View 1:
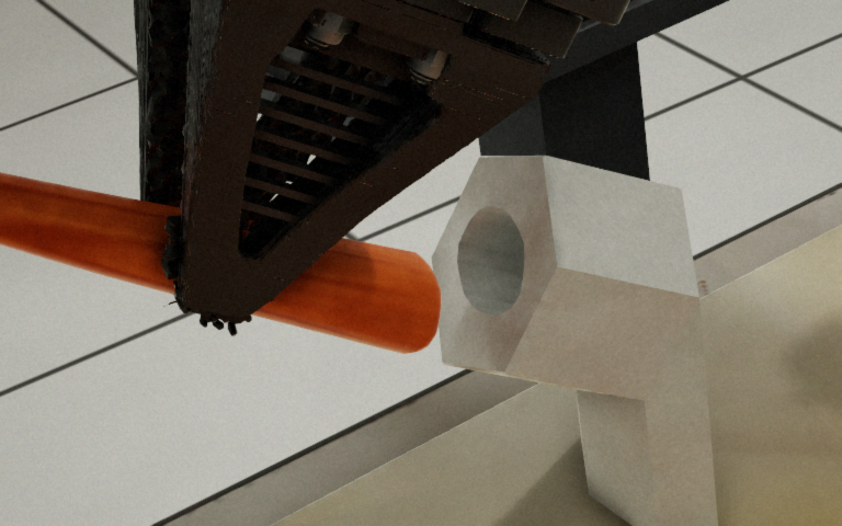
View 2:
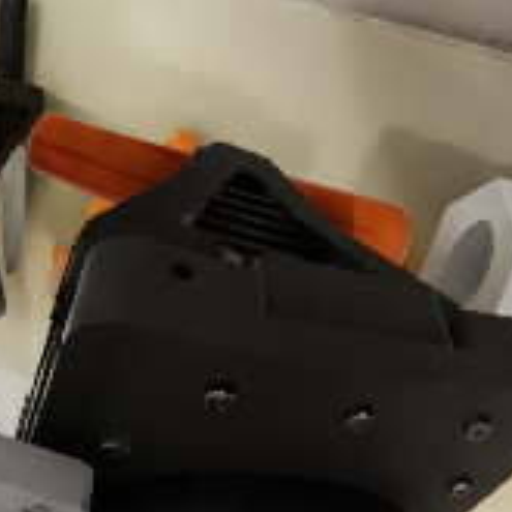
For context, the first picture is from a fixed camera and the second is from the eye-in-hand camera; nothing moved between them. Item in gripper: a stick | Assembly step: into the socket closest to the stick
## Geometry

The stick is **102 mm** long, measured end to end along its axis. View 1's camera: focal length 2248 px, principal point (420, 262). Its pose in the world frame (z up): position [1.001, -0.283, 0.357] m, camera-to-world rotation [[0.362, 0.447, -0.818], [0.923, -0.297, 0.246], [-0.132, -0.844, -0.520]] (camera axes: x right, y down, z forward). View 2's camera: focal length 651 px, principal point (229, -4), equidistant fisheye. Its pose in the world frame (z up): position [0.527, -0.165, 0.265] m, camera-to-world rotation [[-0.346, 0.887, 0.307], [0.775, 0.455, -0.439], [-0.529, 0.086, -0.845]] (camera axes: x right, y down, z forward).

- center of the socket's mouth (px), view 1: (491, 261)
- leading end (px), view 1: (421, 306)
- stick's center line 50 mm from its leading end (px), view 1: (204, 256)
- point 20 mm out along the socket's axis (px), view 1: (409, 244)
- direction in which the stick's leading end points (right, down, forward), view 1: [0.85, 0.21, 0.48]
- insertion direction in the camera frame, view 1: [0.86, 0.18, 0.48]
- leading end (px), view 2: (393, 252)
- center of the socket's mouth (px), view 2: (463, 269)
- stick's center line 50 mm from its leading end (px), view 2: (222, 204)
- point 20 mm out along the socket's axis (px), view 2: (398, 253)
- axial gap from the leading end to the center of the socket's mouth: 16.0 mm
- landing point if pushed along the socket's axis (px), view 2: (441, 265)
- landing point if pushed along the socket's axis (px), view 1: (487, 319)
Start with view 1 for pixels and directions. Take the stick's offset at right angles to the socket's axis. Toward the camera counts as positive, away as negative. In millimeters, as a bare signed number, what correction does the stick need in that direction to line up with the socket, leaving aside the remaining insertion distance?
-3.2
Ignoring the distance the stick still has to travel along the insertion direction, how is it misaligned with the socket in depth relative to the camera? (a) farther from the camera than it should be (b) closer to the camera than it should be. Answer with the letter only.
b
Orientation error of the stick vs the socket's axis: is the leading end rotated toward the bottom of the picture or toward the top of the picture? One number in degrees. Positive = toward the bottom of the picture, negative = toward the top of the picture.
1
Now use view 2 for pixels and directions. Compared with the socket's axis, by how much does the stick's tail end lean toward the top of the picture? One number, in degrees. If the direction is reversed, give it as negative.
-1
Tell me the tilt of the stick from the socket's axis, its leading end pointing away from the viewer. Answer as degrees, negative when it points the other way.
1
